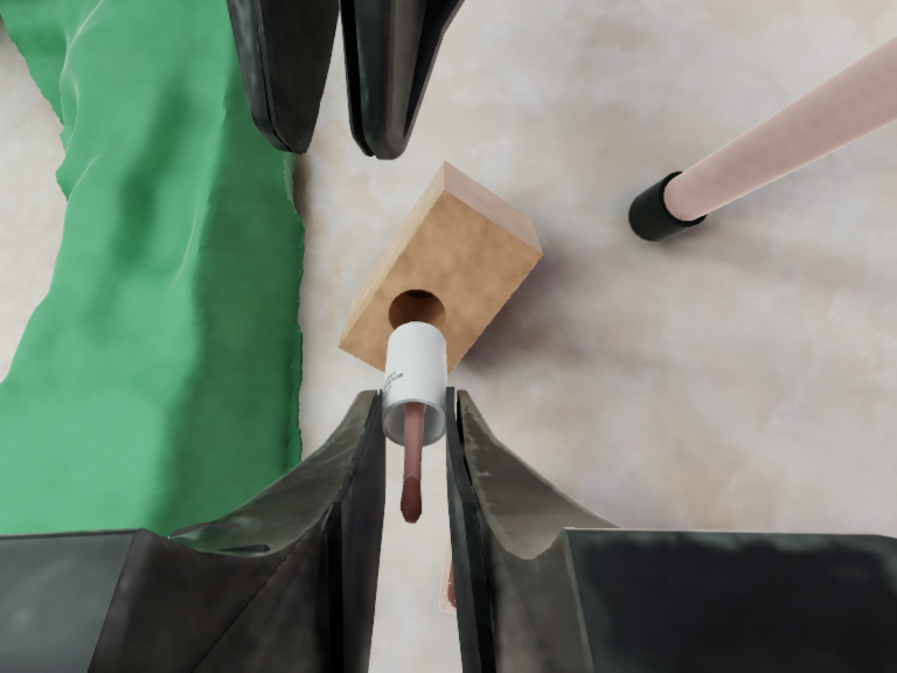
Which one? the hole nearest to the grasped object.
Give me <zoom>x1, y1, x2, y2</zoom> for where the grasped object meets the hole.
<zoom>200, 200, 520, 520</zoom>
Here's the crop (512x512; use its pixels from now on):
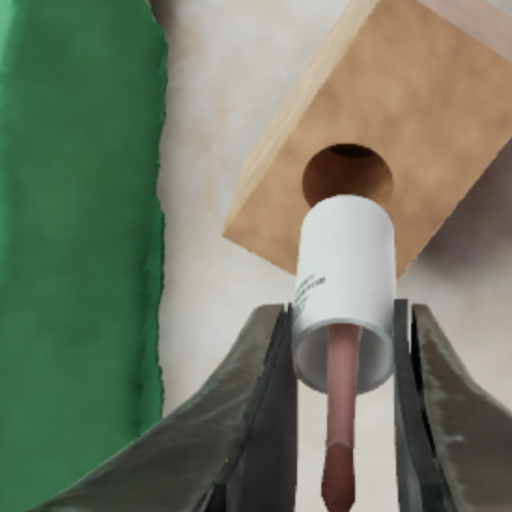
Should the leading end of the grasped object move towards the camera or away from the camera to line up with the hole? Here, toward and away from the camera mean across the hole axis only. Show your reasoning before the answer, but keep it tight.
Leading end at (347, 230), hole at (347, 185)
Gap along the axis ≈ 23.8 mm
Pushed straight in, it lands at (353, 168)
Its miss has a component of 17.0 px towards the camera
Scale that way ≈ 4.71 px/mm
Offset = 17.0 / 4.71 = 3.6 mm
=> Away
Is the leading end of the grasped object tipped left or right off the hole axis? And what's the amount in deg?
2 degrees left
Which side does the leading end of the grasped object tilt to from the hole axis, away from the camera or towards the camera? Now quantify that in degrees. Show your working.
Leading end at (347, 230)
50 mm back along its center line: (339, 460)
If it were straight, that would be at (329, 431)
The difference has a component of 30.3 px away from the camera
At about 6.09 px/mm, that's 30.3 / 6.09 = 5.0 mm
Its tail end leans asin(5.0 / 50) = 6° that way, so its leading end points towards the camera
=> 6 degrees towards
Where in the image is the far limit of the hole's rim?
(344, 224)
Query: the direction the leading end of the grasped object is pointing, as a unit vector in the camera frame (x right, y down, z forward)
[-0.02, -0.57, 0.82]
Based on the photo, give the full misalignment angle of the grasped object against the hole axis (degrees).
6
